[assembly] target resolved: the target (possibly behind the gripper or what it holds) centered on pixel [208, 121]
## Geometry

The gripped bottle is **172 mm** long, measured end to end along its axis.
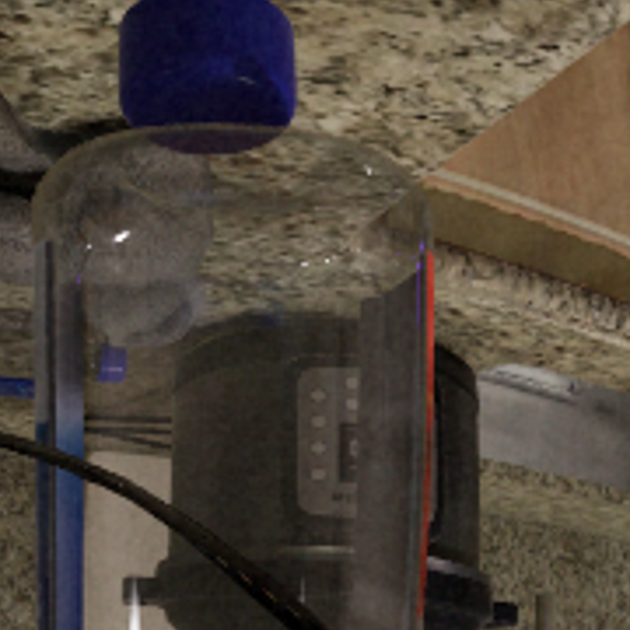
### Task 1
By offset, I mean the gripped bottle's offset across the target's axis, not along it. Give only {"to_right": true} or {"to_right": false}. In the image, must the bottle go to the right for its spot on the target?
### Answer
{"to_right": false}
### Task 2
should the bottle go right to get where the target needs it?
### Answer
no
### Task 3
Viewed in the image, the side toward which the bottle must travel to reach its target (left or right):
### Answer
Left
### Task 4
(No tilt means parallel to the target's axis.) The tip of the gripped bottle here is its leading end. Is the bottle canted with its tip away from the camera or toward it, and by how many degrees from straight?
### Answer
Tip toward the camera, 14°
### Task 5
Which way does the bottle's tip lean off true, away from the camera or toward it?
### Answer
Toward
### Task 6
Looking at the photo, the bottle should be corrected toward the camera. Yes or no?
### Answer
No
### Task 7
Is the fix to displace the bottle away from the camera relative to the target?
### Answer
Yes
